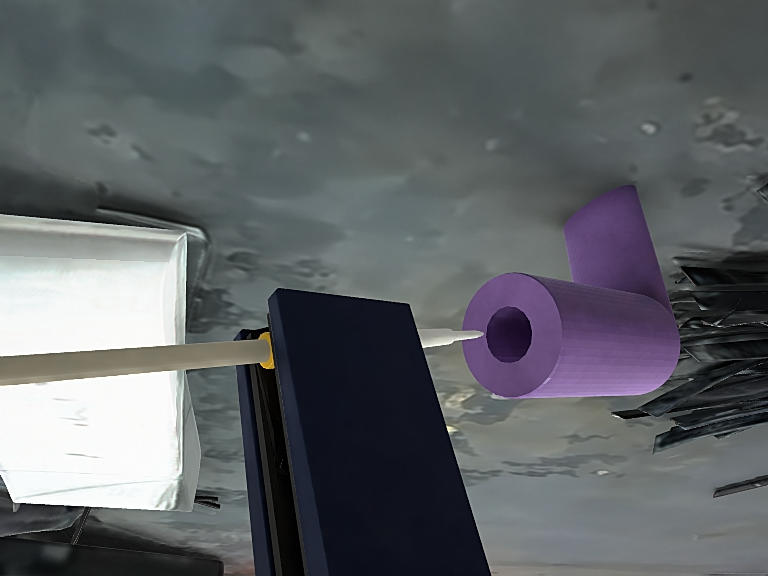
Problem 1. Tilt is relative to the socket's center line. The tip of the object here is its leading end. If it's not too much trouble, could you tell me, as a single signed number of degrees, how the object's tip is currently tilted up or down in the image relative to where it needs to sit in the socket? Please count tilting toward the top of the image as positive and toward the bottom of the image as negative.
+6°
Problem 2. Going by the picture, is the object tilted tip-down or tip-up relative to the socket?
tip-up
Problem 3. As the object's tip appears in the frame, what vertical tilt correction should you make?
Tip tilted down
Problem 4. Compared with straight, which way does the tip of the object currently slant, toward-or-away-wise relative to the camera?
Toward the camera
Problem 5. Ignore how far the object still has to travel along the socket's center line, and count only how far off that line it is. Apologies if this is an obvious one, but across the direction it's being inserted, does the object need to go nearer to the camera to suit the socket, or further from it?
nearer
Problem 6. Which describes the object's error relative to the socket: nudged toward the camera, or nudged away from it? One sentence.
It's nudged away from the camera.
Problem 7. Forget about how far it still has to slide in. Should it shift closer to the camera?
Yes
